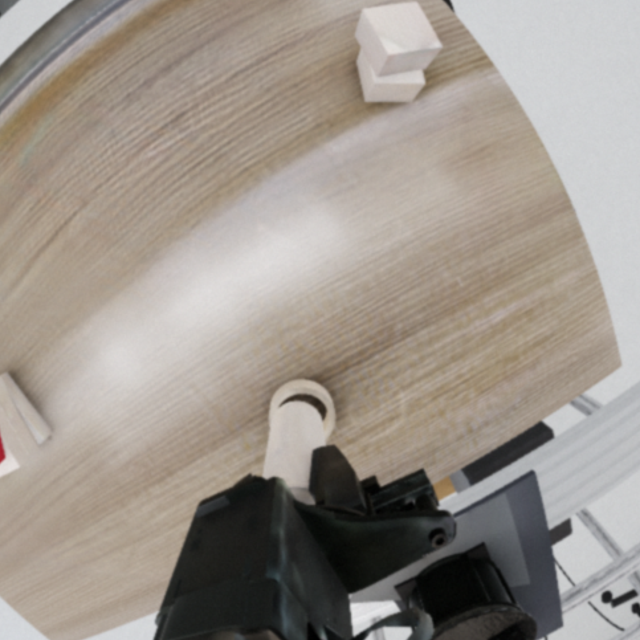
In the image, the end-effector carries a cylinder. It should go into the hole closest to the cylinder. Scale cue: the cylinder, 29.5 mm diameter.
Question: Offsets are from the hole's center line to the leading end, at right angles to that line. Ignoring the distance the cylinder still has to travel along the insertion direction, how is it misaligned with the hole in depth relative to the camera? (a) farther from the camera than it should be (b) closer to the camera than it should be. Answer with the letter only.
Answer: b
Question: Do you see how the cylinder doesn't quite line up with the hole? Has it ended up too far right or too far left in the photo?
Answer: It's ended up too far left.
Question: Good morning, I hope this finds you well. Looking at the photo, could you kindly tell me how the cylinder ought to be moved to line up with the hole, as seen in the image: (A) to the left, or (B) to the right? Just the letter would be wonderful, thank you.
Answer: B
